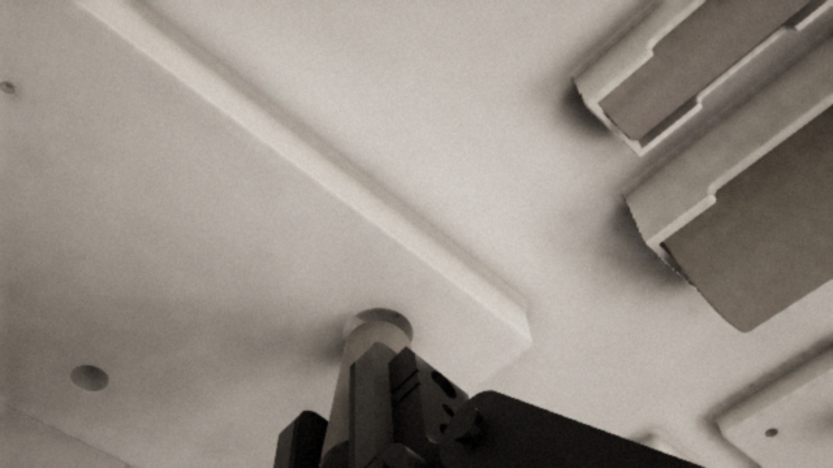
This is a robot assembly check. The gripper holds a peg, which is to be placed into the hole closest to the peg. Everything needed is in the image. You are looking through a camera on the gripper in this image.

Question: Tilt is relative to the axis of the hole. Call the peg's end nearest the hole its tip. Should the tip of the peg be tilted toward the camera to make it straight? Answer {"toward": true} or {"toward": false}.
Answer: {"toward": true}

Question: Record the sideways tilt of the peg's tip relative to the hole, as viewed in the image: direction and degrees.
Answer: Right, 4°

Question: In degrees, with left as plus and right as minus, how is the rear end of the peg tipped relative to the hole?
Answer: +4°
